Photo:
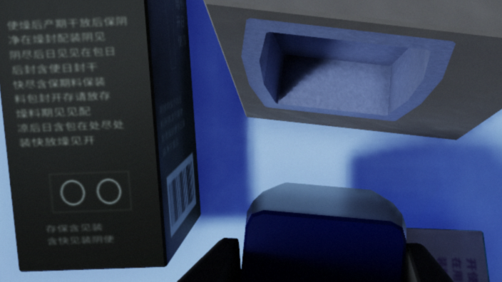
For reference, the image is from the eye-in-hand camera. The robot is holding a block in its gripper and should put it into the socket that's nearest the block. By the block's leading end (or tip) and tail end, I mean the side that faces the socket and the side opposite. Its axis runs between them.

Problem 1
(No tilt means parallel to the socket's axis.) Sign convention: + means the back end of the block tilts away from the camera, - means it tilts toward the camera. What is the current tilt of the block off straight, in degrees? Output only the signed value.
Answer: +12
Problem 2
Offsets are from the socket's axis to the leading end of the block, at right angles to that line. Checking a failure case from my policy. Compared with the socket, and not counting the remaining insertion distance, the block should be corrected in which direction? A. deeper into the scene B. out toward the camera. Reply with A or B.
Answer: A
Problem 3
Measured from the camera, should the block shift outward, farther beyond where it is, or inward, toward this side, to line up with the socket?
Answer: Outward
